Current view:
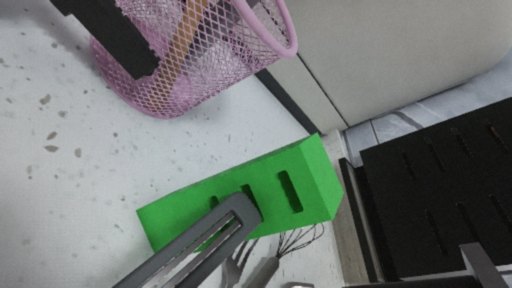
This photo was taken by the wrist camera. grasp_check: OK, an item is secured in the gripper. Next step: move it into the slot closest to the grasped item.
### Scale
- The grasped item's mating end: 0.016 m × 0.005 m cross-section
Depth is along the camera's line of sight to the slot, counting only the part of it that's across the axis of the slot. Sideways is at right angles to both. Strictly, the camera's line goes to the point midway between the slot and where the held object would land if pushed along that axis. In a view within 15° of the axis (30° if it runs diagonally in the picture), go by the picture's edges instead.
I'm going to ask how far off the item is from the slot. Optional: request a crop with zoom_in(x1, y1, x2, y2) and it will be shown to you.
zoom_in(160, 158, 290, 288)
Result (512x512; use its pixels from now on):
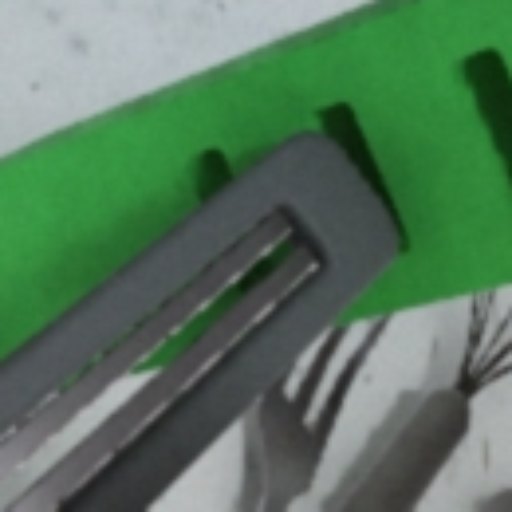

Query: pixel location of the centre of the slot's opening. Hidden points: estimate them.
[358, 182]

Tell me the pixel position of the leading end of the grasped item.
[355, 185]

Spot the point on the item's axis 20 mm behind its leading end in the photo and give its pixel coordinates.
[213, 310]

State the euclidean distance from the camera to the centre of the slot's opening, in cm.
11.2 cm

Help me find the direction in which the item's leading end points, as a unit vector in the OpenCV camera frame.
[0.61, -0.40, 0.68]

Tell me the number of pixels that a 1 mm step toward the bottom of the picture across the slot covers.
9.9

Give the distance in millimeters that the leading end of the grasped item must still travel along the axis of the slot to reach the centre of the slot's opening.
1.1 mm

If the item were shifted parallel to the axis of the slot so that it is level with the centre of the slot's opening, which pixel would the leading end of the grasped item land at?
[360, 180]

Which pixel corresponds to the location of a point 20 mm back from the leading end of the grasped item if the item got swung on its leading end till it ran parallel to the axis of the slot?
[250, 276]

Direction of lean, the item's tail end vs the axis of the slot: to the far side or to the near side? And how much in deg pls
20° to the far side

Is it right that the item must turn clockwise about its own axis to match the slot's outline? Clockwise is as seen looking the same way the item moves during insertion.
yes

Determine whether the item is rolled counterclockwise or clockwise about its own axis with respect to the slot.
counterclockwise

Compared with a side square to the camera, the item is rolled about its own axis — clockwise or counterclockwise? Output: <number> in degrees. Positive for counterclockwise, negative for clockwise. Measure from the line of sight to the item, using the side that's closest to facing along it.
-6
